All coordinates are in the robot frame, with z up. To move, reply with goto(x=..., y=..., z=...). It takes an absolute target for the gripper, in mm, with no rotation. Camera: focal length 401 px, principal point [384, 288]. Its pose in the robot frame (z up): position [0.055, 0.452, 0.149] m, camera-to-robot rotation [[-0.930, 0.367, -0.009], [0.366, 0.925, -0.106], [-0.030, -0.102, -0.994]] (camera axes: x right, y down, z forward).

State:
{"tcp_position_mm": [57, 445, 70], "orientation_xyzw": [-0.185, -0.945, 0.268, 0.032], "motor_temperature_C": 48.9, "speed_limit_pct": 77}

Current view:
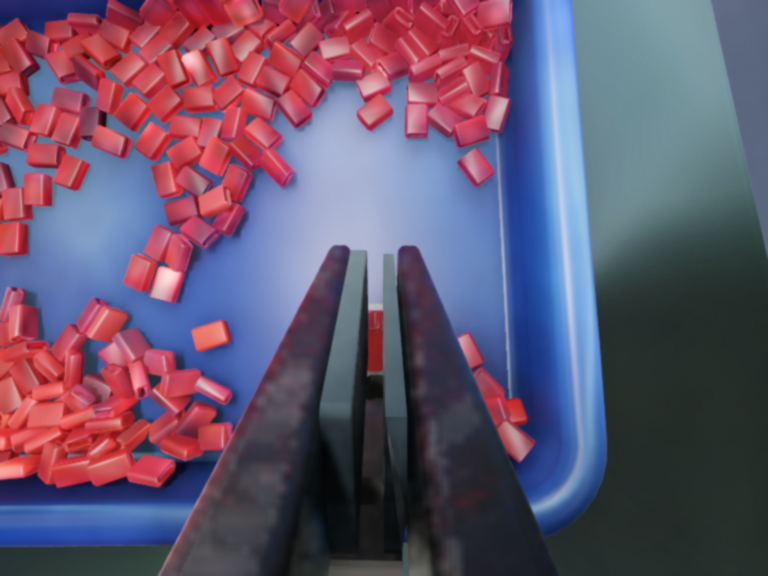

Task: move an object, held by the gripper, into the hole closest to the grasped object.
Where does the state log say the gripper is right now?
[57, 445, 70]
